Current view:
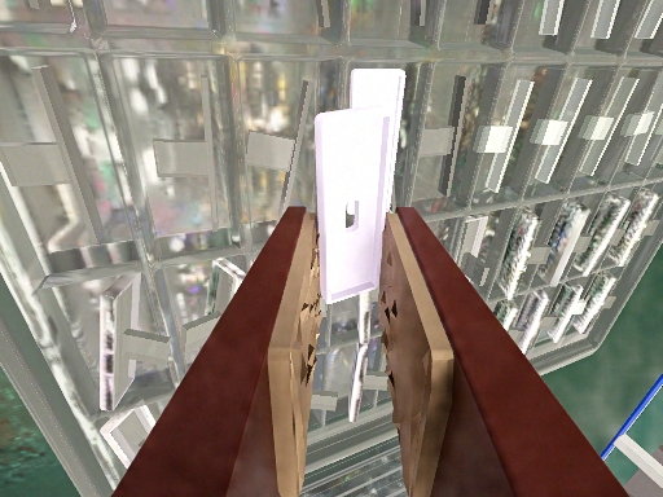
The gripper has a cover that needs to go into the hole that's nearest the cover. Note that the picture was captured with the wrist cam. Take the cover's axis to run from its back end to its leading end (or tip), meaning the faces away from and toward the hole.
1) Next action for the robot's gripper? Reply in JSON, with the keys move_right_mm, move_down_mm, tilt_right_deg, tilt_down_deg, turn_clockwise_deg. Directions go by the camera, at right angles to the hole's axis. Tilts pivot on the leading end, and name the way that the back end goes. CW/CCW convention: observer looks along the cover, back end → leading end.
{"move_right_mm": -1.9, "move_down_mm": -2.2, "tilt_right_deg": -1, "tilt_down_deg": -4, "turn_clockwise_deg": 5}
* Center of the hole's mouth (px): (292, 159)
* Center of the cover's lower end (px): (348, 212)
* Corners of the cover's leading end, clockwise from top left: (312, 113), (385, 102), (371, 279), (319, 296)
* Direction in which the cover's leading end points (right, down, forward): [-0.42, -0.54, 0.73]
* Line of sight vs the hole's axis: 25°
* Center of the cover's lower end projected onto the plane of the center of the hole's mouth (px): (301, 167)
